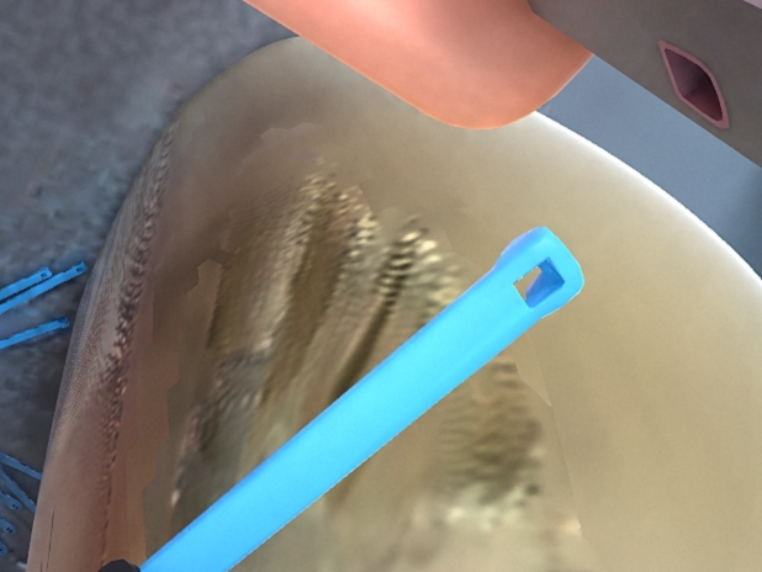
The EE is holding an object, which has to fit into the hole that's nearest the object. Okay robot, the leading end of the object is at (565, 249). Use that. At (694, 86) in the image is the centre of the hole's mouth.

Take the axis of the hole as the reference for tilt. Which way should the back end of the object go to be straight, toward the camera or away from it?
Away from the camera, by 7°.

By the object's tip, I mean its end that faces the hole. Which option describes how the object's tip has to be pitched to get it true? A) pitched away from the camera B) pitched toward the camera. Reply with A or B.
B

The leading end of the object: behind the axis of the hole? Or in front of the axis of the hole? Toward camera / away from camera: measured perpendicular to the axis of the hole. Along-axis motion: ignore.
In front

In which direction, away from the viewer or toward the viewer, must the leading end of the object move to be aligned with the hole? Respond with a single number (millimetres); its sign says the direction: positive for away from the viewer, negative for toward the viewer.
9

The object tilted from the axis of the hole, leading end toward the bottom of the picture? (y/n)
No

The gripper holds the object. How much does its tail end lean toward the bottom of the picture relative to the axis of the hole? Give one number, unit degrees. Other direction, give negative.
3
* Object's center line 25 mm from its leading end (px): (396, 384)
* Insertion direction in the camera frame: [0.79, -0.58, -0.20]
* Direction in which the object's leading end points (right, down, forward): [0.77, -0.63, -0.08]
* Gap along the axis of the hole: 25 mm
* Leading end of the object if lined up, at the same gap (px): (524, 209)
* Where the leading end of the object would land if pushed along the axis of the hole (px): (757, 114)
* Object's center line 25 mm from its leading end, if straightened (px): (390, 372)
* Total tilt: 7 degrees
